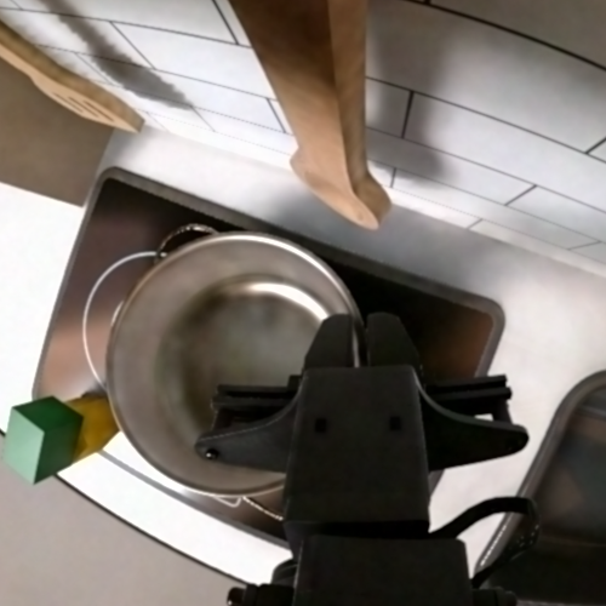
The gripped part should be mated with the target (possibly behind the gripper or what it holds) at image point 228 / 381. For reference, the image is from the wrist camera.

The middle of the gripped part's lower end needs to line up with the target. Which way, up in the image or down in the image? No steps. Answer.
Down
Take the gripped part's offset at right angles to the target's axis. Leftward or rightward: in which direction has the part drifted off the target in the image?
Rightward
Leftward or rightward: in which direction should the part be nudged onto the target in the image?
Leftward
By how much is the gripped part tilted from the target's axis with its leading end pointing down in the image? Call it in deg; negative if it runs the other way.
18
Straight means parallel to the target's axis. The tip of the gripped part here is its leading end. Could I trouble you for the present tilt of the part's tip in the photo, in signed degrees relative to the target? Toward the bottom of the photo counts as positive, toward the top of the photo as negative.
+18°
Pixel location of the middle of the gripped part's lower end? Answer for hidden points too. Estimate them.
x=255, y=373
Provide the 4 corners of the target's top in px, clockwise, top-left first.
x=105, y=174, x=496, y=316, x=376, y=572, x=34, y=402
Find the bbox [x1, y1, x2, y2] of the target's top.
[34, 174, 496, 572]
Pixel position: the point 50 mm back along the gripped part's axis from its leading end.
x=226, y=359
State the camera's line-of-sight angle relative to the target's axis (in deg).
22°
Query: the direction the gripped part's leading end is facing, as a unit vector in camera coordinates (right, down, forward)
[0.18, 0.48, 0.86]
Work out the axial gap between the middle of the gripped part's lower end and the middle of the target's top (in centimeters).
1.8 cm
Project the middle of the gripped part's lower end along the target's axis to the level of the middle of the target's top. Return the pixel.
x=263, y=367
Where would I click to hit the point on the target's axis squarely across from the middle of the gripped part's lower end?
x=218, y=388
